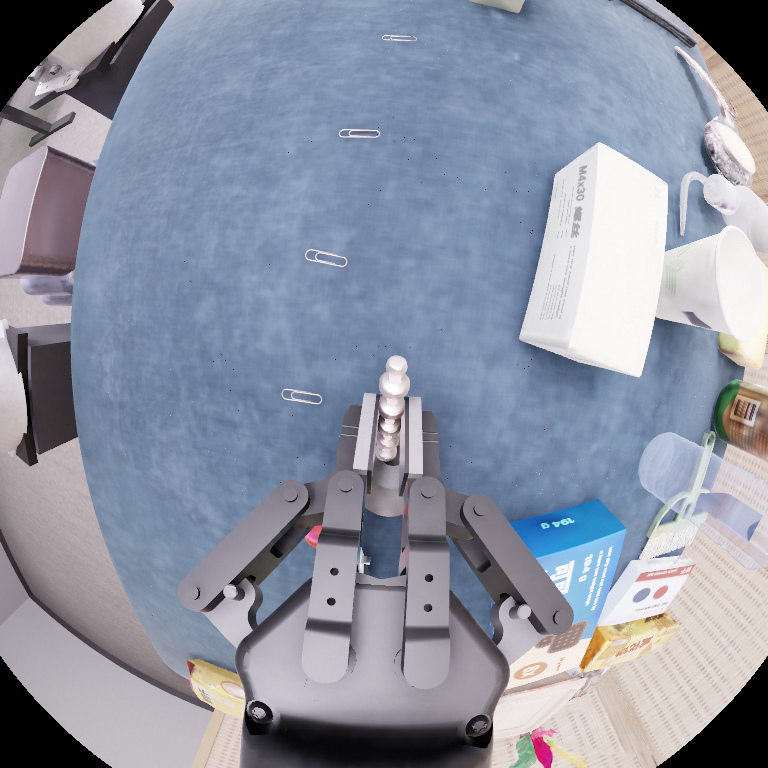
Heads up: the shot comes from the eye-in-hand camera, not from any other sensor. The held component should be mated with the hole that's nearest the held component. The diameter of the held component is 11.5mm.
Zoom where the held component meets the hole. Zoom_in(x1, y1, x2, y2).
zoom_in(330, 380, 430, 480)
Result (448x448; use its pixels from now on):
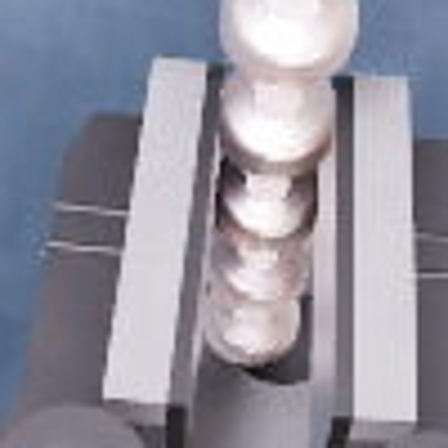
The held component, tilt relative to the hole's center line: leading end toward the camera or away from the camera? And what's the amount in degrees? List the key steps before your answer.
If it were straight, the held component would be seen about 34° from end-on
It's seen about 23° from end-on
Its rear end leans 34 - 23 = 11° toward the camera, so its leading end points away from the camera
Final answer: Away, 11°
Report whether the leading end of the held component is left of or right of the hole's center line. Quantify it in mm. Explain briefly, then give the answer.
Leading end at [250, 324], hole at [283, 335]
Gap along the axis ≈ 4.2 mm
Pushed straight in, it lands at [248, 343]
Its miss has a component of 33.8 px left
Scale that way ≈ 8.04 px/mm
Offset = 33.8 / 8.04 = 4.2 mm
Final answer: Left, 4.2 mm
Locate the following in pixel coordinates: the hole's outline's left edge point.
[225, 329]
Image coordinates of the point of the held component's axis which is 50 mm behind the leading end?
[275, 114]
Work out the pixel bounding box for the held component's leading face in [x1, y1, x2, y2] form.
[203, 281, 297, 367]
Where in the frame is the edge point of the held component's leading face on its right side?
[296, 329]
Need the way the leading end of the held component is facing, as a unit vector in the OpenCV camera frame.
[-0.04, 0.57, 0.82]
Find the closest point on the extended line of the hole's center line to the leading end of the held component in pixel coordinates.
[285, 317]
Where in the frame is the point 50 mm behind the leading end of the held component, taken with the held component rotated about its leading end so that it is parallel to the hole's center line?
[278, 30]
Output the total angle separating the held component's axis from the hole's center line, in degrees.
12°
